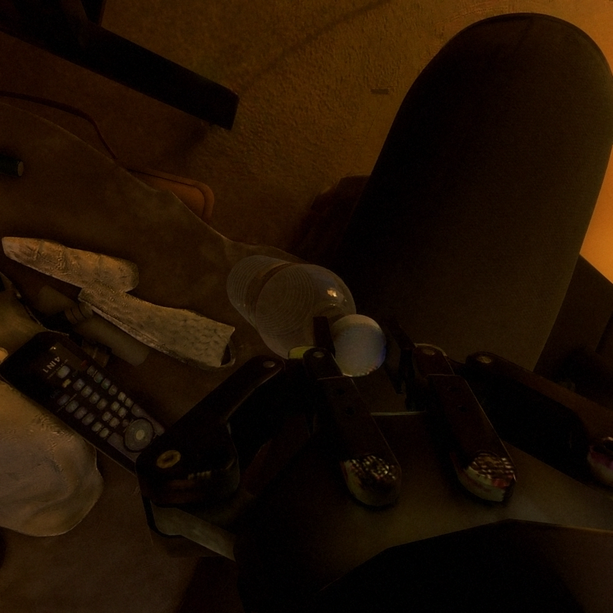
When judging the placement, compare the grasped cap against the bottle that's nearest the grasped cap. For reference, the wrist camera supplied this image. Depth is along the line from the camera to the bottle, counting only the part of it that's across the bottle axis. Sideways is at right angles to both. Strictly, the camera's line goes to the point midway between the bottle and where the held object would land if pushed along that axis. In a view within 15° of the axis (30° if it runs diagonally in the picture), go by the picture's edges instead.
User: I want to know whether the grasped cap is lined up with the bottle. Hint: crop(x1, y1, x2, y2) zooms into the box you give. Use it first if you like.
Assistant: crop(290, 280, 400, 390)
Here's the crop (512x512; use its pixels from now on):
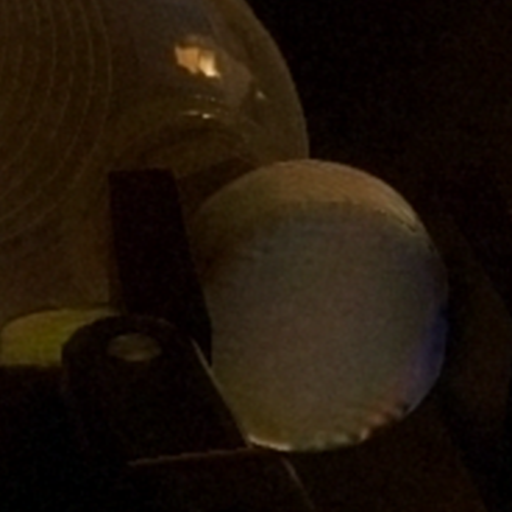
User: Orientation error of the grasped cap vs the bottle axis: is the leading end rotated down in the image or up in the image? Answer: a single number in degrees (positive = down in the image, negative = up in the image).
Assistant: -17
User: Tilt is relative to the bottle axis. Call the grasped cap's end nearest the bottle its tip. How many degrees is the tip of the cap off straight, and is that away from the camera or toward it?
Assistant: 13°, away from the camera
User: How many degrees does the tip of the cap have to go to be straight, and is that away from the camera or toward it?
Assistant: 13°, toward the camera
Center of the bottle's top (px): (227, 243)
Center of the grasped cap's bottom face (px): (299, 287)
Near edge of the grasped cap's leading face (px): (190, 215)
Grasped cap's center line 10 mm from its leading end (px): (316, 330)
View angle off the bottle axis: 32°
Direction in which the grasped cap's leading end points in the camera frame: [-0.04, -0.34, 0.94]
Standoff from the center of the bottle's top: 17.1 mm
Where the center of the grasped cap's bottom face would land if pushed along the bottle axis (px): (225, 245)
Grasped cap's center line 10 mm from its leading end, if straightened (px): (348, 315)
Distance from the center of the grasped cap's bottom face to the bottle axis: 0.2 mm
